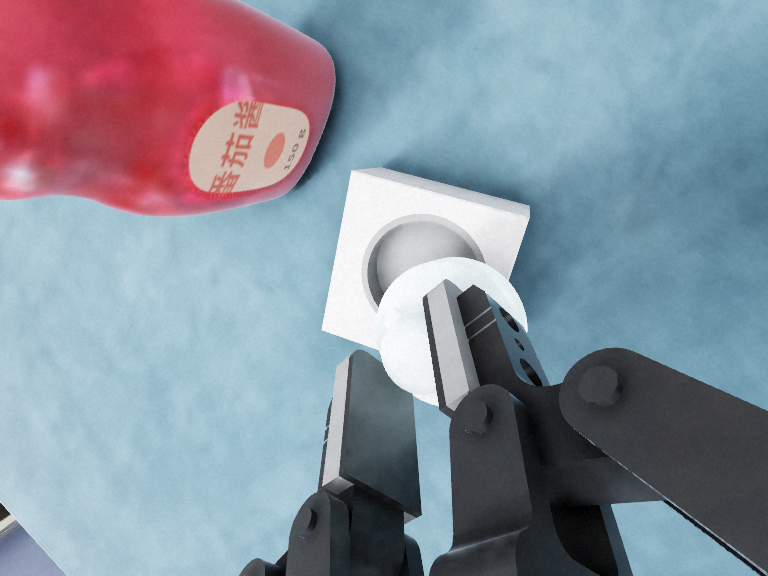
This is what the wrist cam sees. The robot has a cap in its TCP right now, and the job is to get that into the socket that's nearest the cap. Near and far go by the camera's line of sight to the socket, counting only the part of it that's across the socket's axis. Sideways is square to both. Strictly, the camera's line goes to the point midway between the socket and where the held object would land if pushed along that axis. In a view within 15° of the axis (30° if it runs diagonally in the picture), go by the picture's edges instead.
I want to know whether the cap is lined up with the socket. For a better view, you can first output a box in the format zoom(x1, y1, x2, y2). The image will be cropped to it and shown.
zoom(230, 90, 640, 500)
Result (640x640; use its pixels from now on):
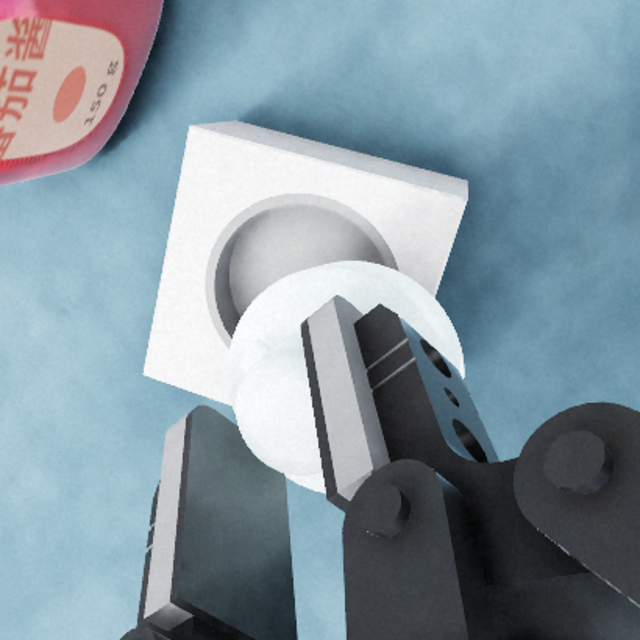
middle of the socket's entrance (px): x=299, y=293
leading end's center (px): x=353, y=367
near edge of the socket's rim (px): x=344, y=216
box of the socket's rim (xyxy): [214, 203, 391, 378]
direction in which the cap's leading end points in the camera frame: [0.42, -0.14, 0.90]
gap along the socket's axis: 31 mm
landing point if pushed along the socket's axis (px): x=373, y=321
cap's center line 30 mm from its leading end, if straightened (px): x=325, y=434

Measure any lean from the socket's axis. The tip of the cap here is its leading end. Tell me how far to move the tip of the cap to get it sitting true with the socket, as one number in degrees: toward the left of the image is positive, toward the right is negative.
10°

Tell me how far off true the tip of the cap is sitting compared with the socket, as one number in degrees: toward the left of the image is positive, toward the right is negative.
-10°

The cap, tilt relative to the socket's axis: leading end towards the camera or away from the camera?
away

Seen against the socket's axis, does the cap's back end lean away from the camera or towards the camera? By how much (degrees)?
towards, 3°
